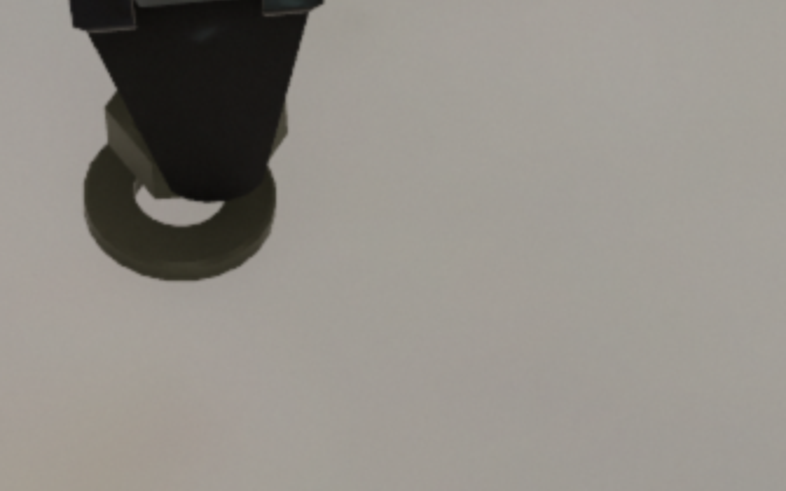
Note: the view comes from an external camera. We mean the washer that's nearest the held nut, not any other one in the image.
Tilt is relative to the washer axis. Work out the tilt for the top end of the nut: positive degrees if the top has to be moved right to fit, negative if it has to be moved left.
+5°
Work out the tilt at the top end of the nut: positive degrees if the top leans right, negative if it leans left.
-5°
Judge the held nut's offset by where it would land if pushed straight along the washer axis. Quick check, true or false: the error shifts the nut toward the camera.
False
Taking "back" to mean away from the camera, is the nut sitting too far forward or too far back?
too far back
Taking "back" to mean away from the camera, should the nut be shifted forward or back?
forward
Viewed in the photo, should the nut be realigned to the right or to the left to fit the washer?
Left
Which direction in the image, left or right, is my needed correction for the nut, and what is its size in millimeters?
Left, 1.5 mm
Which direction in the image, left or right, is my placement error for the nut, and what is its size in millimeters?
Right, 1.5 mm
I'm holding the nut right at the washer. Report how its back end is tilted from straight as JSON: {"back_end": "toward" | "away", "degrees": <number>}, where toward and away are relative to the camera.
{"back_end": "away", "degrees": 2}
